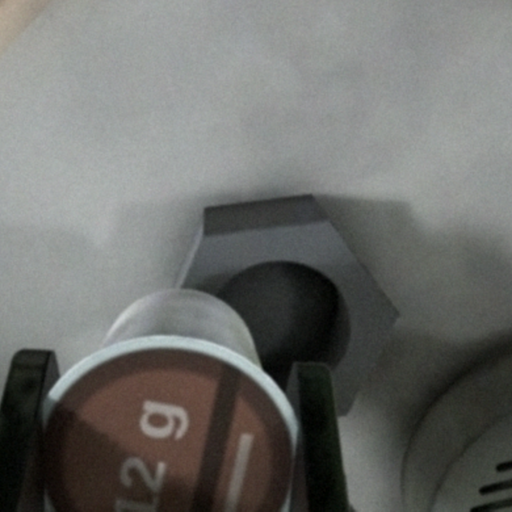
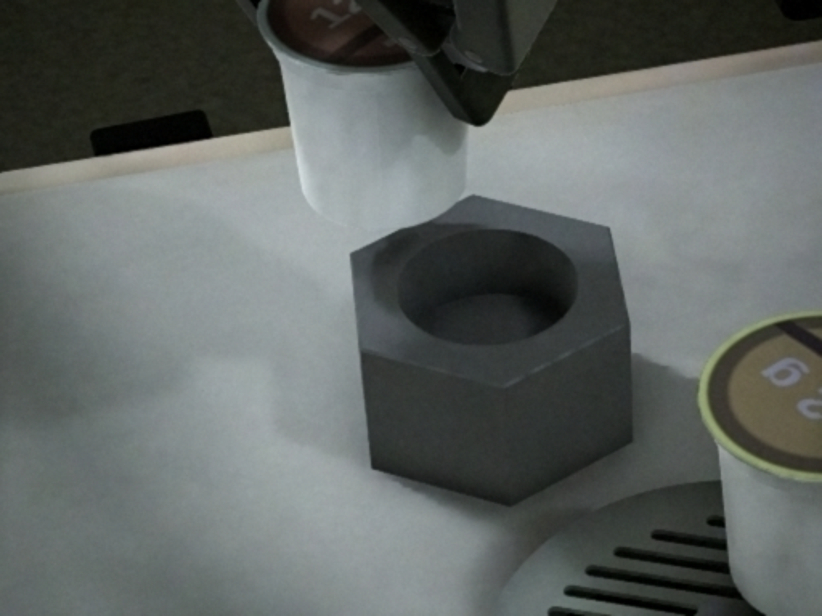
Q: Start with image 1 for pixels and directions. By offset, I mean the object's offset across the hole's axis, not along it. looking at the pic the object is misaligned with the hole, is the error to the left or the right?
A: to the left
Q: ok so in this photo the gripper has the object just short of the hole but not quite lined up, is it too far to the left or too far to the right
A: too far to the left
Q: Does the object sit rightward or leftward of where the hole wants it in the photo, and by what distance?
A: Leftward, 25.4 mm
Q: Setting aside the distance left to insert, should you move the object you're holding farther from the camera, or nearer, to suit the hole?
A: Farther
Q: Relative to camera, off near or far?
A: Near
